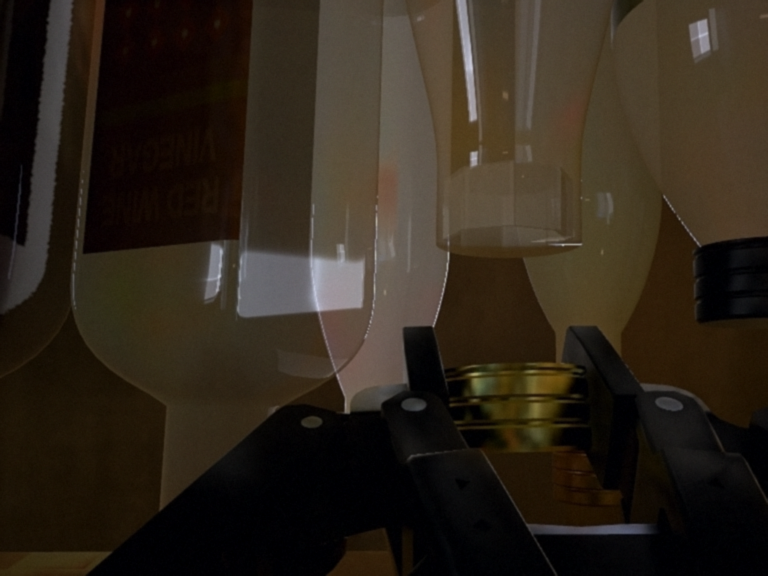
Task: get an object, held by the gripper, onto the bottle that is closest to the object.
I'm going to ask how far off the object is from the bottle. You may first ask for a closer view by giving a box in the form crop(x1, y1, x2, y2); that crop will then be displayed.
crop(380, 160, 690, 470)
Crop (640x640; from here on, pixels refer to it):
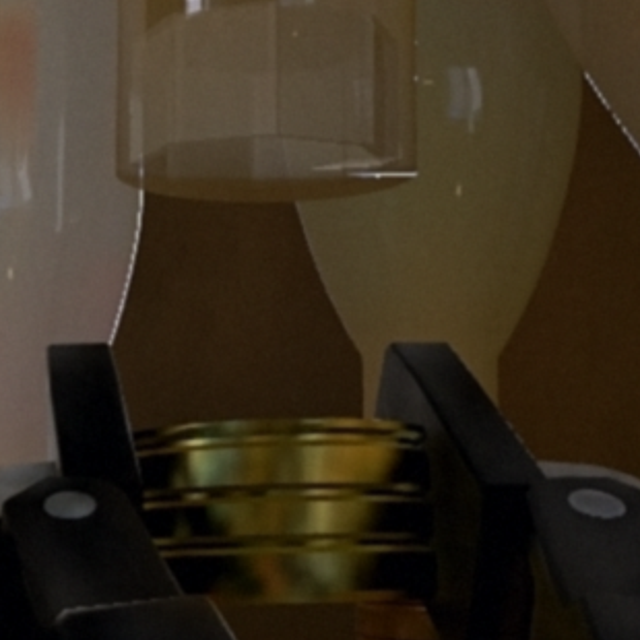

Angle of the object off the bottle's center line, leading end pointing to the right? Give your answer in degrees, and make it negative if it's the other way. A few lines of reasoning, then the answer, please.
Leading end at [264, 435]
10 mm back along its center line: [269, 528]
If it were straight, that would be at [263, 528]
The difference has a component of 5.8 px to the right
At about 9.41 px/mm, that's 5.8 / 9.41 = 0.6 mm
Its rear end leans asin(0.6 / 10) = 3° that way, so its leading end points to the left
Answer: -3

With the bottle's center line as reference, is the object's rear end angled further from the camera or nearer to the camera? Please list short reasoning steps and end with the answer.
If it were straight, the object would be seen about 88° from end-on
It's seen about 84° from end-on
Its rear end leans 88 - 84 = 4° nearer to the camera, so its leading end points further from the camera
Answer: nearer

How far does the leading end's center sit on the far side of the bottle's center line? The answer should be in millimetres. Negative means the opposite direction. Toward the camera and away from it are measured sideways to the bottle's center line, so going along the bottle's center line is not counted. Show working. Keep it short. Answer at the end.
Leading end at [264, 435], bottle at [263, 174]
Gap along the axis ≈ 28.0 mm
Pushed straight on, it lands at [264, 183]
Its miss has a component of 8.9 px further from the camera
Scale that way ≈ 1.83 px/mm
Offset = 8.9 / 1.83 = 4.9 mm
Answer: 4.9

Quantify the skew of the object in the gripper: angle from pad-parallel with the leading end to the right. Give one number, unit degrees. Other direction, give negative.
-1

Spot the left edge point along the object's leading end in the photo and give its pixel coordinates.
[107, 441]

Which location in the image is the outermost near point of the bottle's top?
[263, 140]

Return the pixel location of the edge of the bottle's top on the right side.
[417, 173]

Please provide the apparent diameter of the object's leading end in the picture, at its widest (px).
319 px

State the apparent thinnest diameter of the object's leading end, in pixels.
31 px

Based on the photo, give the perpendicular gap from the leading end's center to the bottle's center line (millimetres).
4.9 mm
